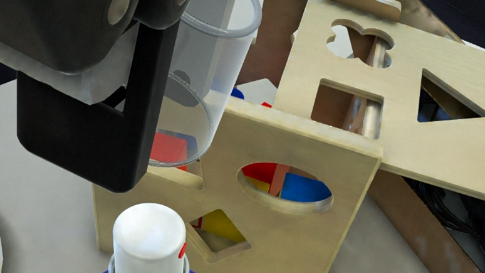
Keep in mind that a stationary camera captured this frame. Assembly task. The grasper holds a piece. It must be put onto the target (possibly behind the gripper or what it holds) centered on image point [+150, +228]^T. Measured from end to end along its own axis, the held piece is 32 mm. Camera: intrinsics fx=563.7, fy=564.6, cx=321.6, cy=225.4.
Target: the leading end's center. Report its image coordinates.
(150, 114)

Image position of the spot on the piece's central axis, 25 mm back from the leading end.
(194, 19)

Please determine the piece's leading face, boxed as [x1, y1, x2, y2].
[81, 63, 212, 168]

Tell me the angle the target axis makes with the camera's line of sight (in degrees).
36°

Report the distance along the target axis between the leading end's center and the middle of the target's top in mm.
39 mm

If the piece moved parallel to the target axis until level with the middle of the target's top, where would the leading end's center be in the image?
(148, 229)

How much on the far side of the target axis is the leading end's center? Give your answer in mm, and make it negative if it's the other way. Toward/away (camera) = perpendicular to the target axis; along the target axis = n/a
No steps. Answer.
0

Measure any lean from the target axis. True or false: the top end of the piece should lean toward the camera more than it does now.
False

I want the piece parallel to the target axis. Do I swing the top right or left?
left

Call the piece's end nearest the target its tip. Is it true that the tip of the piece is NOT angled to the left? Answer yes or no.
no
